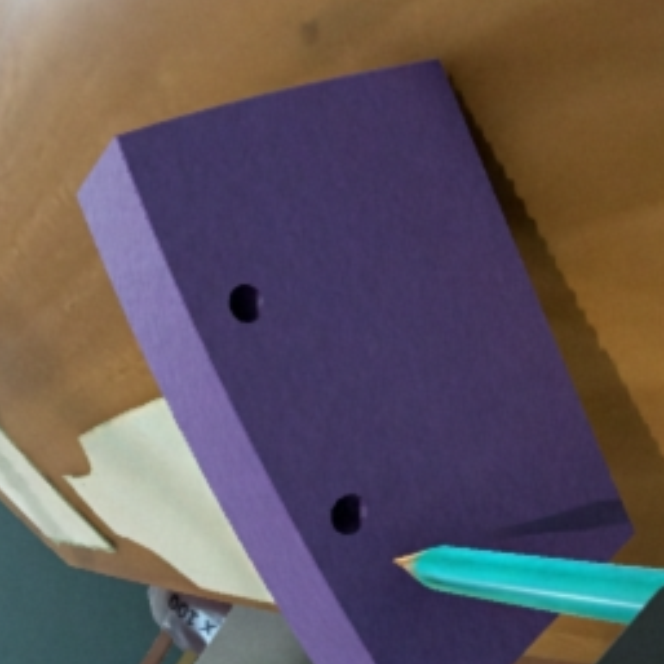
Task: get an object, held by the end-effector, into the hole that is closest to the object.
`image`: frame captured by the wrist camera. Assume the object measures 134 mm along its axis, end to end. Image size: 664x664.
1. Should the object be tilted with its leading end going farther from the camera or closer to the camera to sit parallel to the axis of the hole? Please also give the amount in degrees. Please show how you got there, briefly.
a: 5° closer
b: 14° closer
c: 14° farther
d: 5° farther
Leading end at (395, 560)
50 mm back along its center line: (597, 590)
If it were straight, that would be at (617, 560)
The difference has a component of 19.5 px closer to the camera
At about 4.92 px/mm, that's 19.5 / 4.92 = 4.0 mm
Its rear end leans asin(4.0 / 50) = 5° that way, so its leading end points farther from the camera
Answer: a
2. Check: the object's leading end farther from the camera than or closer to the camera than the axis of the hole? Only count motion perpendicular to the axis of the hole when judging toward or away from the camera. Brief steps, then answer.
Leading end at (395, 560), hole at (349, 514)
Gap along the axis ≈ 9.1 mm
Pushed straight in, it lands at (367, 560)
Its miss has a component of 15.9 px farther from the camera
Scale that way ≈ 4.52 px/mm
Offset = 15.9 / 4.52 = 3.5 mm
Answer: Farther
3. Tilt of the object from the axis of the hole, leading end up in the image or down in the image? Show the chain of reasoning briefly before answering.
Leading end at (395, 560)
50 mm back along its center line: (597, 590)
If it were straight, that would be at (617, 560)
The difference has a component of 27.7 px down in the image
At about 7.68 px/mm, that's 27.7 / 7.68 = 3.6 mm
Its rear end leans asin(3.6 / 50) = 4° that way, so its leading end points up in the image
Answer: Up
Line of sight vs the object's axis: 31°
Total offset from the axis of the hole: 9.2 mm
